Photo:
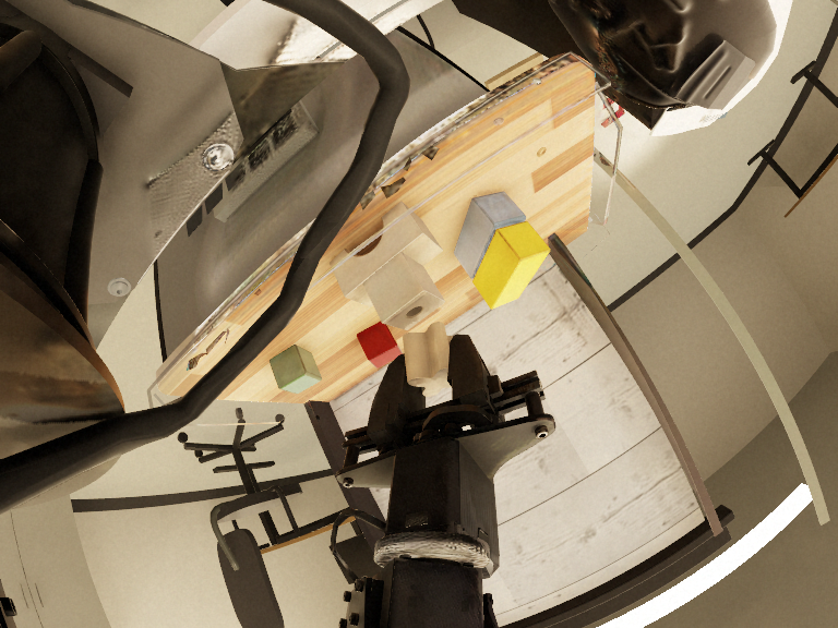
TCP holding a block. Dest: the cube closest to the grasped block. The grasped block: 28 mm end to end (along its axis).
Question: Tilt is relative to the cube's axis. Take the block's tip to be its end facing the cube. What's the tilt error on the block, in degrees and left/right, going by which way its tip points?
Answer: 17° right
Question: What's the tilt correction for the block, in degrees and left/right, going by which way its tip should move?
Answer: 17° left
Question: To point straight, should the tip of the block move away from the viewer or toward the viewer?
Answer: toward
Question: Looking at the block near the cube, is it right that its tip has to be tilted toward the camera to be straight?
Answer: Yes
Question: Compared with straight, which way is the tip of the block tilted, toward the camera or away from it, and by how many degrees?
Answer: Away from the camera, 17°
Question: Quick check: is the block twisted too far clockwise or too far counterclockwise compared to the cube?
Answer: clockwise
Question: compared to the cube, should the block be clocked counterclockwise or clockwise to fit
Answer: counterclockwise
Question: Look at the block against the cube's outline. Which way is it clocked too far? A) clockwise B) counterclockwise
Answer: A
